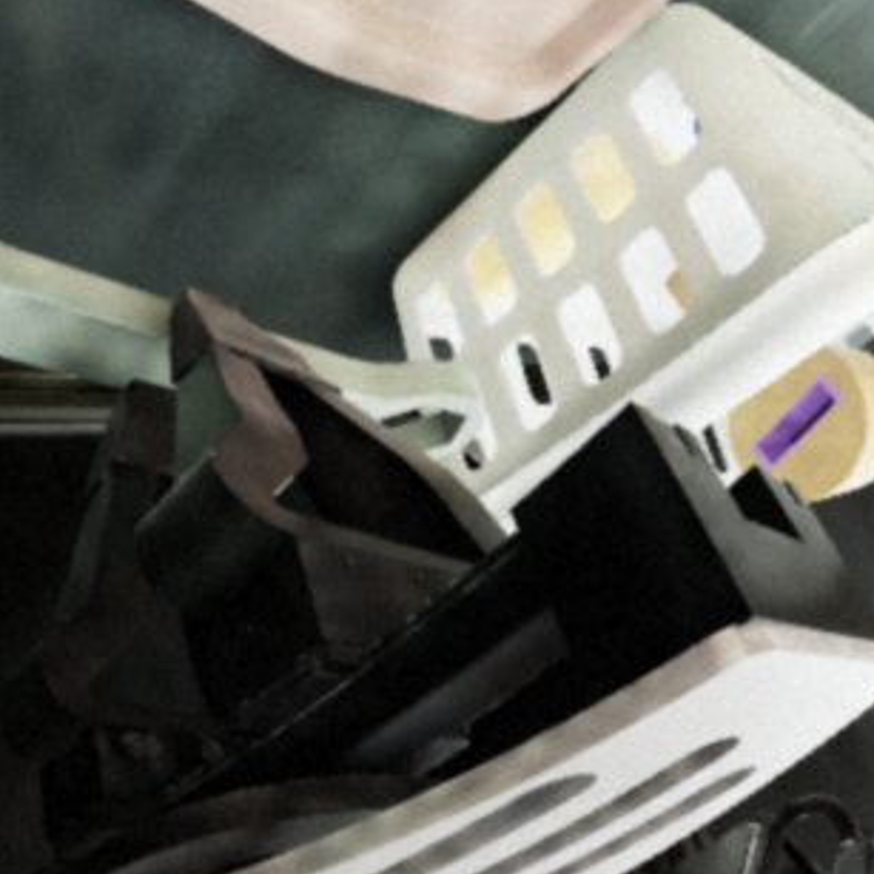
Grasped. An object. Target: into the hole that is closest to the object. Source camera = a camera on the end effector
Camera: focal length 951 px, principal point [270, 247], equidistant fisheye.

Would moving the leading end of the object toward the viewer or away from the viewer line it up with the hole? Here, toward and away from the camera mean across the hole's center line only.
toward

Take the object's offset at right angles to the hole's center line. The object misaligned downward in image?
No

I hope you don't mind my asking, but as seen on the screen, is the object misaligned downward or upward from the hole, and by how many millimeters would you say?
Upward, 4.0 mm

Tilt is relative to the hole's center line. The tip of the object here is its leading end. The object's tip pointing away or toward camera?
away

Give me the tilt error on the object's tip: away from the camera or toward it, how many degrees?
Away from the camera, 3°

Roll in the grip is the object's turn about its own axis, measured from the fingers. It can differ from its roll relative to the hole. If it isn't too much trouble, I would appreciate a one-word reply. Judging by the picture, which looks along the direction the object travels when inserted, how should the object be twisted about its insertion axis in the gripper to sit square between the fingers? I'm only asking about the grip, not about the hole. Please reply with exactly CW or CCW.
CCW

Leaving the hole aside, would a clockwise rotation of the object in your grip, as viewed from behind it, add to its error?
Yes

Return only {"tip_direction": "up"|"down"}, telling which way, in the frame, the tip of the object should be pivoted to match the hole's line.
{"tip_direction": "up"}

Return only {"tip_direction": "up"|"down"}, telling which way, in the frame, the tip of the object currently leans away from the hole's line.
{"tip_direction": "down"}

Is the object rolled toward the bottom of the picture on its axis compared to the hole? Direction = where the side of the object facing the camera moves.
yes
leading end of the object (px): [455, 431]
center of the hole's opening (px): [795, 423]
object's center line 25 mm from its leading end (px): [386, 412]
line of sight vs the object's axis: 42°
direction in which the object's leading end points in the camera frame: [0.77, 0.30, 0.56]

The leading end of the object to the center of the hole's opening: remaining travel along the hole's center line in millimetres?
Can't tell exactly at this size: probably 198 to 240 mm. A closer look would settle it.
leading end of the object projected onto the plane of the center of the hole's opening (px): [786, 414]
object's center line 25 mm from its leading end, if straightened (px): [381, 432]
